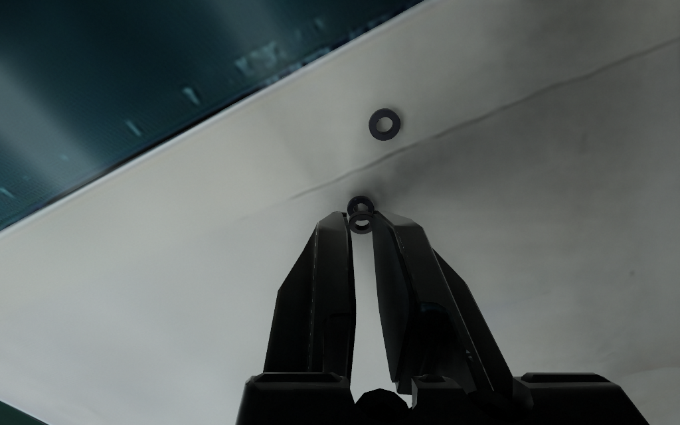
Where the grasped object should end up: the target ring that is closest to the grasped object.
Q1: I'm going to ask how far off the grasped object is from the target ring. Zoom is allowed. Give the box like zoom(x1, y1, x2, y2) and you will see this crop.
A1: zoom(320, 170, 420, 270)
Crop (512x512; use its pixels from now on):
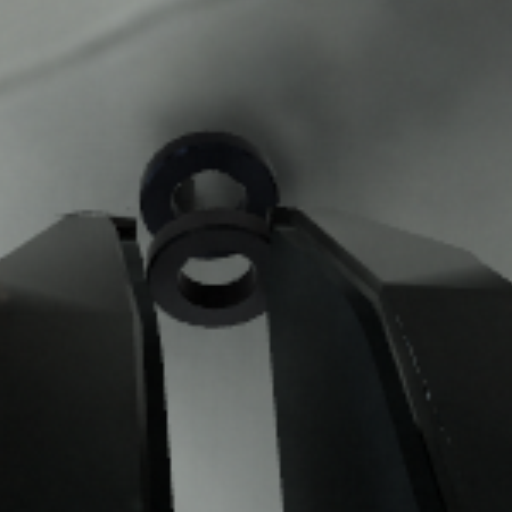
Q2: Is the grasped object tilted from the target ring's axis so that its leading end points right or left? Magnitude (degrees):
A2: 1° right
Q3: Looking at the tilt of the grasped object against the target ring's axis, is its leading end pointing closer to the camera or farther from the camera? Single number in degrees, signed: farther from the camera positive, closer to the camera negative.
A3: -9
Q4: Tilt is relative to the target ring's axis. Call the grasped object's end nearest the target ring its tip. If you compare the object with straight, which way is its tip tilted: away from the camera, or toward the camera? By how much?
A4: Toward the camera, 9 degrees
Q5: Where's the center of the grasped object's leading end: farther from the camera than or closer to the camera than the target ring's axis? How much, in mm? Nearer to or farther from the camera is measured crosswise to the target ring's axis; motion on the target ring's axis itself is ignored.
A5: 2 mm farther
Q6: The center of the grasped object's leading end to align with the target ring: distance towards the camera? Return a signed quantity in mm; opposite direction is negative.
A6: 2
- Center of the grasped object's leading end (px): [215, 258]
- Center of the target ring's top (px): [209, 204]
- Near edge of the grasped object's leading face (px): [209, 205]
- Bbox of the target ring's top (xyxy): [139, 144, 279, 261]
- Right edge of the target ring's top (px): [279, 196]
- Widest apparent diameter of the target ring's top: 140 px
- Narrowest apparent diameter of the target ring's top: 117 px
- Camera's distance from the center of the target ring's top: 11.2 cm
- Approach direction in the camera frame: [0.00, -0.53, 0.85]
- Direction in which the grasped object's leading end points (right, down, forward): [-0.01, -0.66, 0.75]
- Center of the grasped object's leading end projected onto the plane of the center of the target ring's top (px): [212, 229]
